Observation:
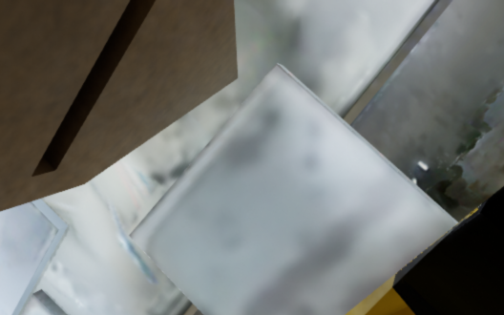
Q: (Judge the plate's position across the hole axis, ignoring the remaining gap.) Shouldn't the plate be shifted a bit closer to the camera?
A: Yes

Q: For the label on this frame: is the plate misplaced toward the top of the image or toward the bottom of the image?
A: Top

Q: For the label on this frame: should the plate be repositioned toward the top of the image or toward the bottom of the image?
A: Bottom
